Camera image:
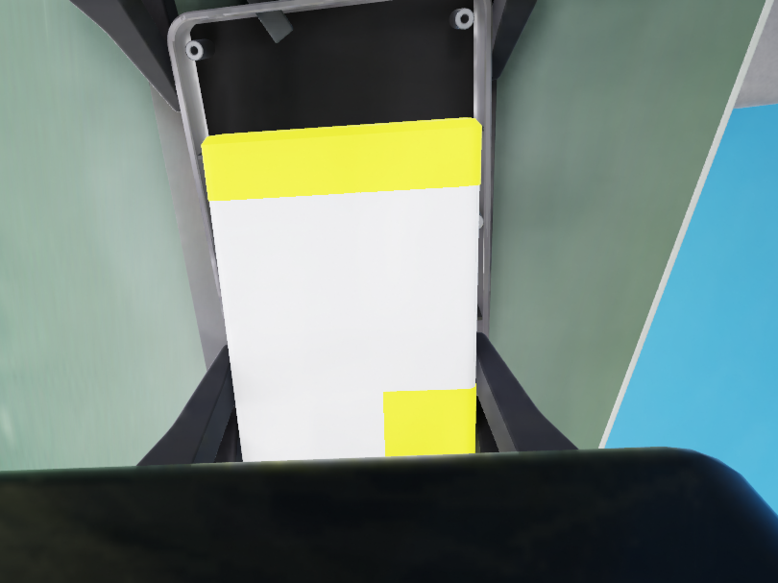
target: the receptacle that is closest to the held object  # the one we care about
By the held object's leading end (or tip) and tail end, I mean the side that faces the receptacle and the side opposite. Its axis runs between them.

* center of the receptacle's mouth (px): [354, 323]
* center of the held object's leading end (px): [354, 347]
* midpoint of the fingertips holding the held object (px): [353, 352]
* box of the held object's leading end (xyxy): [219, 117, 469, 524]
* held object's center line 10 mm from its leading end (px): [353, 362]
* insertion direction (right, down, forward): [0.07, -0.47, 0.88]
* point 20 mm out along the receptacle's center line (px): [351, 353]
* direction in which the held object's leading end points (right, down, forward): [0.07, -0.37, 0.93]
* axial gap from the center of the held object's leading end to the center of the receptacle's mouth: 29.0 mm
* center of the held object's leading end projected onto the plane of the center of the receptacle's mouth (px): [357, 304]
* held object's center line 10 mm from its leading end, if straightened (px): [353, 366]

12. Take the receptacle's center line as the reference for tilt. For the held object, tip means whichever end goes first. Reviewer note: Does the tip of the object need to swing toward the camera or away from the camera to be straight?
The tip needs to swing 6.5° toward the camera.

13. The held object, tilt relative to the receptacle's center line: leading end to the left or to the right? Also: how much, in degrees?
0.4 degrees right

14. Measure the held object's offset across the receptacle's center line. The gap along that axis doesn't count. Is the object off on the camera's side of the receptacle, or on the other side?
the camera's side

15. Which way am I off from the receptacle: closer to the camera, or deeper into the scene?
Closer to the camera.

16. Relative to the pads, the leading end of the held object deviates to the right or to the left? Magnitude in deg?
1.5 degrees right

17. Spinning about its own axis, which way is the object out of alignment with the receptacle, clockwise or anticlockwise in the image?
It's out clockwise.
